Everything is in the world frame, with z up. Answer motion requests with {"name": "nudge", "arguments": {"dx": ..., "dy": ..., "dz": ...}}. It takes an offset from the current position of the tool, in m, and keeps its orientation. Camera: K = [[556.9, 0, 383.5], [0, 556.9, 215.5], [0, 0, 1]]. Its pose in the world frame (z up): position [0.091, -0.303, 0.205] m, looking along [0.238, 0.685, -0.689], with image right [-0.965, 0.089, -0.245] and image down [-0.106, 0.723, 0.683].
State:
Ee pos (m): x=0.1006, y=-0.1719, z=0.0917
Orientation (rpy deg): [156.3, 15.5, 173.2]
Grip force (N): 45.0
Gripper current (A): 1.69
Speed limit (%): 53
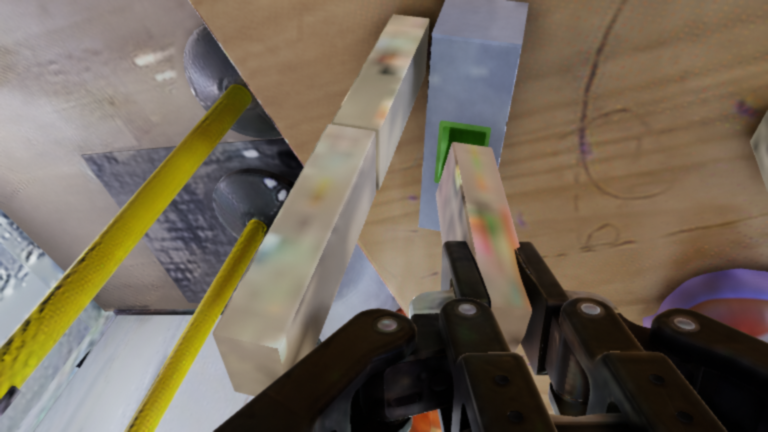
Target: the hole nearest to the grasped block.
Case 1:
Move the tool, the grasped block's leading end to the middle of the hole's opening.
{"name": "nudge", "arguments": {"dx": 0.0024, "dy": 0.0020, "dz": -0.0113}}
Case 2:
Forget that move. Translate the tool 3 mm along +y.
{"name": "nudge", "arguments": {"dx": 0.0000, "dy": 0.0030, "dz": 0.0000}}
